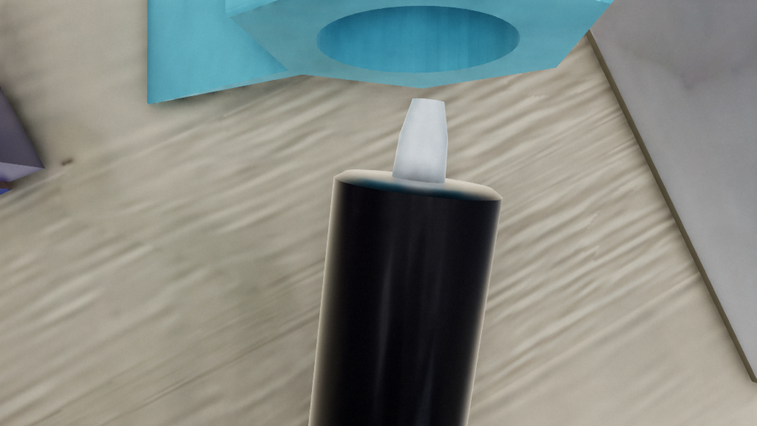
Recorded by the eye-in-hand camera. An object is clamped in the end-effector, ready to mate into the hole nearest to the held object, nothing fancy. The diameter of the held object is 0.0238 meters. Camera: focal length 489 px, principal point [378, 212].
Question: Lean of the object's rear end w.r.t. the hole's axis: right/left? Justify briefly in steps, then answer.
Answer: Leading end at [428, 100]
30 mm back along its center line: [401, 306]
If it were straight, that would be at [425, 316]
The difference has a component of 23.7 px left
At about 6.98 px/mm, that's 23.7 / 6.98 = 3.4 mm
Its rear end leans asin(3.4 / 30) = 7° that way, so its leading end points right
Answer: left
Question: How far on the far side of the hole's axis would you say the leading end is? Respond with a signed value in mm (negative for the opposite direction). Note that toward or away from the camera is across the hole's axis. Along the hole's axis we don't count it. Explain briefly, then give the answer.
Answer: Leading end at [428, 100], hole at [416, 46]
Gap along the axis ≈ 8.4 mm
Pushed straight in, it lands at [429, 39]
Its miss has a component of 6.2 px towards the camera
Scale that way ≈ 2.33 px/mm
Offset = 6.2 / 2.33 = 2.7 mm
Answer: -2.7
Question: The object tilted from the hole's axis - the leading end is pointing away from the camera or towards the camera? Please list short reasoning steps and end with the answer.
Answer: If it were straight, the object would be seen about 78° from end-on
It's seen about 85° from end-on
Its rear end leans 85 - 78 = 7° away from the camera, so its leading end points towards the camera
Answer: towards
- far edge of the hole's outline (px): [416, 72]
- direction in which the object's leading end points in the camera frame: [0.11, -0.98, -0.15]
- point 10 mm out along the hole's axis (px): [415, 115]
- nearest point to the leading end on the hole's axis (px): [415, 104]
